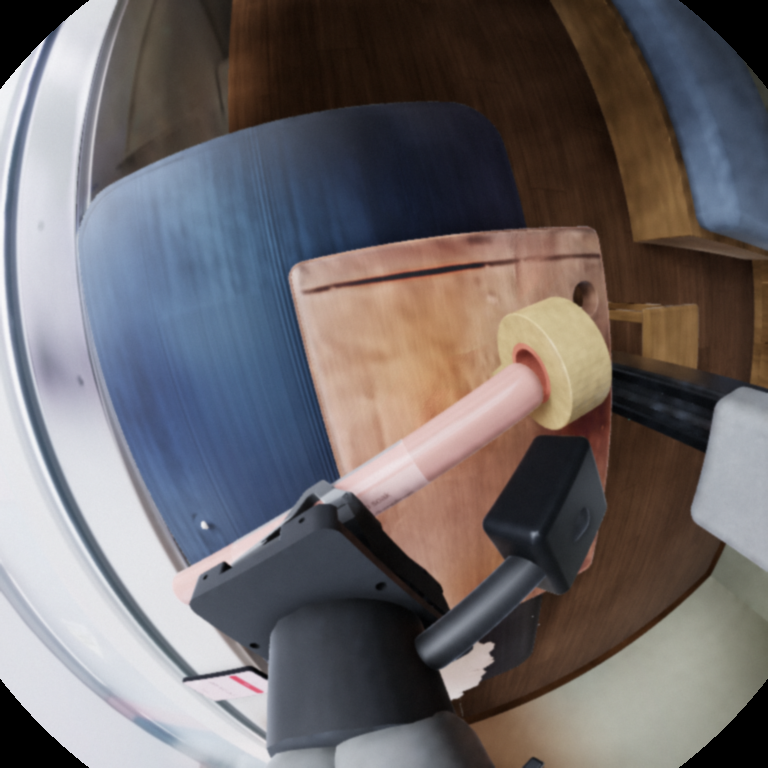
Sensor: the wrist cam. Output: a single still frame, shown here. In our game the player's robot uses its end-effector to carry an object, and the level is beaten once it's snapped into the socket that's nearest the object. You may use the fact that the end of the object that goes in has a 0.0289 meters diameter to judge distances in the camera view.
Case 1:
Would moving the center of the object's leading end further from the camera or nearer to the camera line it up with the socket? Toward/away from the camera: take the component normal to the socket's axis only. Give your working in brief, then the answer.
Leading end at (534, 377), socket at (530, 373)
Gap along the axis ≈ 2.2 mm
Pushed straight in, it lands at (537, 376)
Its miss has a component of 5.4 px nearer to the camera
Scale that way ≈ 0.79 px/mm
Offset = 5.4 / 0.79 = 6.8 mm
Answer: Further
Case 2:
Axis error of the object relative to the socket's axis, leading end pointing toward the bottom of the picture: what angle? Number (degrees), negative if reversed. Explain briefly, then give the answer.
Leading end at (534, 377)
50 mm back along its center line: (464, 428)
If it were straight, that would be at (459, 414)
The difference has a component of 15.3 px toward the bottom of the picture
At about 1.84 px/mm, that's 15.3 / 1.84 = 8.3 mm
Its tail end leans asin(8.3 / 50) = 10° that way, so its leading end points toward the top of the picture
Answer: -10
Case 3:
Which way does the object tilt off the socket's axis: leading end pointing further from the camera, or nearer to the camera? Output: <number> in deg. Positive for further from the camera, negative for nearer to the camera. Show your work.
If it were straight, the object would be seen about 62° from end-on
It's seen about 71° from end-on
Its tail end leans 71 - 62 = 9° further from the camera, so its leading end points nearer to the camera
Answer: -9
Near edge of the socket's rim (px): (541, 367)
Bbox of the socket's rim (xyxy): [515, 349, 546, 397]
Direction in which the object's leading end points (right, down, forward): [0.82, -0.56, -0.06]
